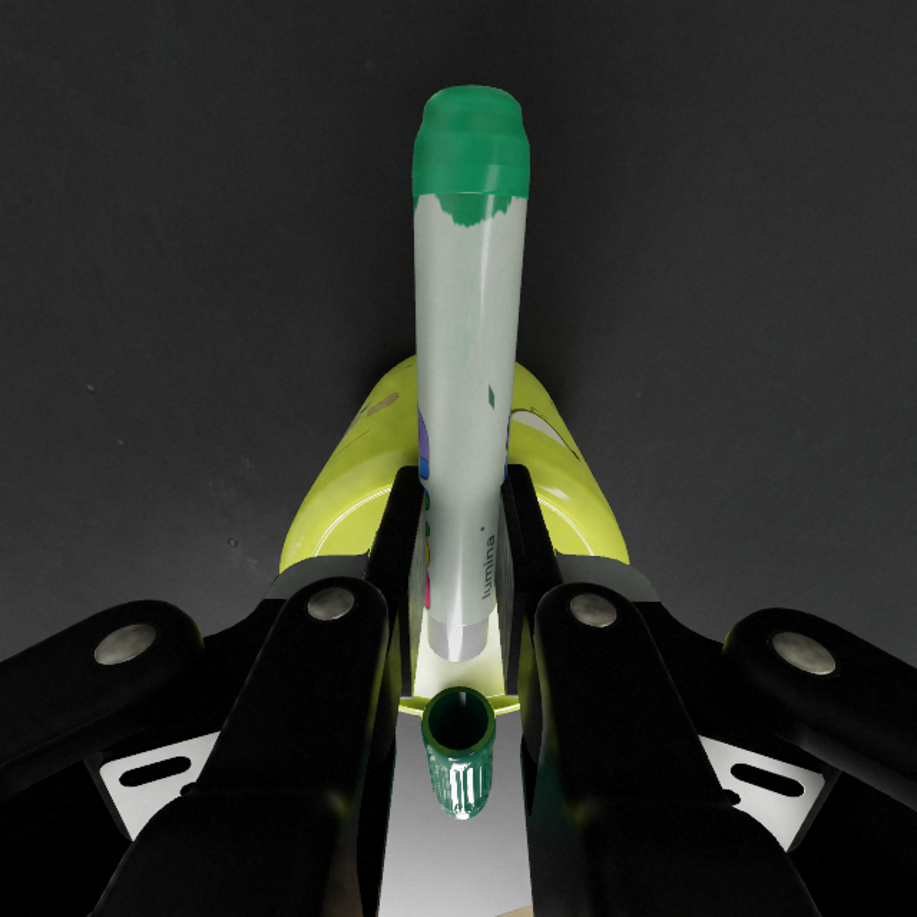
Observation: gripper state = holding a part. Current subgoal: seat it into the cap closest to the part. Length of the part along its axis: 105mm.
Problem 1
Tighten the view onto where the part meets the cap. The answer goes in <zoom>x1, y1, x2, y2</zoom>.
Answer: <zoom>300, 450, 640, 790</zoom>
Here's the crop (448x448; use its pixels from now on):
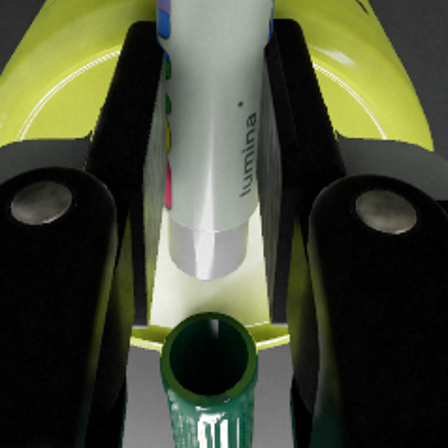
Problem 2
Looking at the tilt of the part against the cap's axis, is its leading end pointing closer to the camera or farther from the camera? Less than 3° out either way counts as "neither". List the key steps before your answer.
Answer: Leading end at [206, 277]
50 mm back along its center line: [213, 24]
If it were straight, that would be at [191, 25]
The difference has a component of 0.2 px farther from the camera
At about 3.28 px/mm, that's 0.2 / 3.28 = 0.1 mm
Its tail end leans asin(0.1 / 50) = 0° that way
So: neither
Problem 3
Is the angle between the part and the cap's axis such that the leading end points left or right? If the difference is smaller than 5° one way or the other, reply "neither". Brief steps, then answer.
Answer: Leading end at [206, 277]
50 mm back along its center line: [213, 24]
If it were straight, that would be at [191, 25]
The difference has a component of 21.5 px right
At about 7.15 px/mm, that's 21.5 / 7.15 = 3.0 mm
Its tail end leans asin(3.0 / 50) = 3° that way, so its leading end points left
So: neither
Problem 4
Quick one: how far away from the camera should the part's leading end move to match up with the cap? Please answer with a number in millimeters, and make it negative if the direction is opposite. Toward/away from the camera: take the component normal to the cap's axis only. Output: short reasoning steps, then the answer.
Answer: Leading end at [206, 277], cap at [208, 355]
Gap along the axis ≈ 18.8 mm
Pushed straight in, it lands at [210, 346]
Its miss has a component of 8.4 px farther from the camera
Scale that way ≈ 5.06 px/mm
Offset = 8.4 / 5.06 = 1.7 mm
So: -1.7
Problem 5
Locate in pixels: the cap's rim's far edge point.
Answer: [206, 319]
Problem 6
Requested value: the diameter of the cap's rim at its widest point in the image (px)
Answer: 79 px
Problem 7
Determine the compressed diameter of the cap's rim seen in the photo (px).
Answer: 75 px
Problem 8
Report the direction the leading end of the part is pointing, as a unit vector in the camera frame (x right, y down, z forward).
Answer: [-0.02, 0.90, 0.43]
